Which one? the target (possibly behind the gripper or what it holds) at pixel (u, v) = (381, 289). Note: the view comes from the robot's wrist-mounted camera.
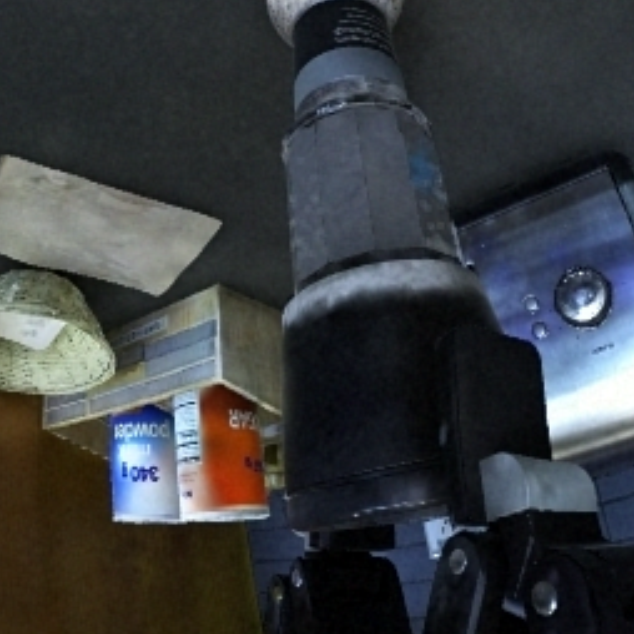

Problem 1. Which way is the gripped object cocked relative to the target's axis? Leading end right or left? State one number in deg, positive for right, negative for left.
-0.5
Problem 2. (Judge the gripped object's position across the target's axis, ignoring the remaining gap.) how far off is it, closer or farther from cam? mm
closer, 16.8 mm
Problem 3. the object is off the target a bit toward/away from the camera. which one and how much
toward, 16.8 mm
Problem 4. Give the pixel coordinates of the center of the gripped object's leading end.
(383, 305)
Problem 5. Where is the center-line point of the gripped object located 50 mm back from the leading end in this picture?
(422, 507)
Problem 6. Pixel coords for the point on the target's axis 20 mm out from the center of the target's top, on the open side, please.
(393, 355)
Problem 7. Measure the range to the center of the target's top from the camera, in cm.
16.2 cm
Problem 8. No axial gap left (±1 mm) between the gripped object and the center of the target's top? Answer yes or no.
No
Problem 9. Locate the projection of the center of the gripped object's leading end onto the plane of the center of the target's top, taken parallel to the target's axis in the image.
(376, 263)
